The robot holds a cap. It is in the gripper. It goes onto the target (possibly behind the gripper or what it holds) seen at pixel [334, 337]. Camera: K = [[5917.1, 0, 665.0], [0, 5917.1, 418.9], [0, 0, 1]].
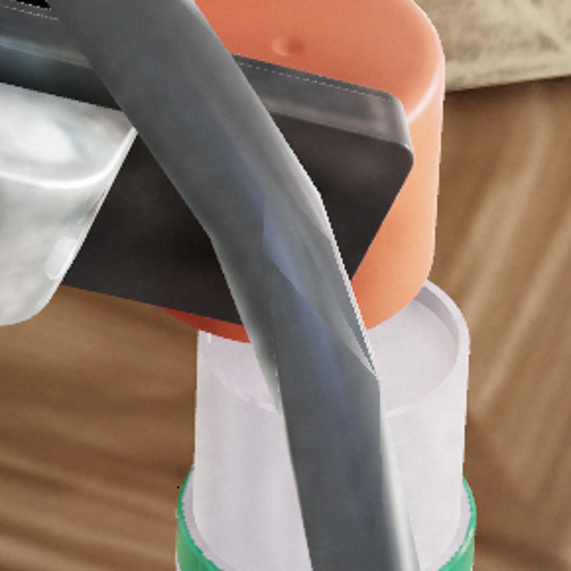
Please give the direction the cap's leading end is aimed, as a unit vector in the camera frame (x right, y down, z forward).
[-0.08, 0.73, 0.67]

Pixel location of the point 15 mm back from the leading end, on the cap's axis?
(285, 106)

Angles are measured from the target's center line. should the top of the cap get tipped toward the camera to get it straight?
no

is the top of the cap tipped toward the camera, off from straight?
yes

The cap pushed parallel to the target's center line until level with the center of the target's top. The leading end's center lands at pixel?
(273, 356)

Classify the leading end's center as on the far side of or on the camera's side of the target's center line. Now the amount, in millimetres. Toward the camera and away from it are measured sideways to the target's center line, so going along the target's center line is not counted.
3.0 mm to the camera's side

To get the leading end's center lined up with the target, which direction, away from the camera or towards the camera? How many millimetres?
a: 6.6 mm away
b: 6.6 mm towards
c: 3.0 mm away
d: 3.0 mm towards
c

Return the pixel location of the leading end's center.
(277, 244)

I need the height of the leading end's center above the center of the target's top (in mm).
12.2

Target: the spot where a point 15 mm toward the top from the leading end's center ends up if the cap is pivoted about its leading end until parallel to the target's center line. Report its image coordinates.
(282, 100)

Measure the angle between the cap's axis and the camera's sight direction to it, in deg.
49

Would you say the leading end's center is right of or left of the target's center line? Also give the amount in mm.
5.1 mm left

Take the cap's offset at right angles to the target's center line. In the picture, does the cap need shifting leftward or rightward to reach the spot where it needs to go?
It needs shifting rightward.

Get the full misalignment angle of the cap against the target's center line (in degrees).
3
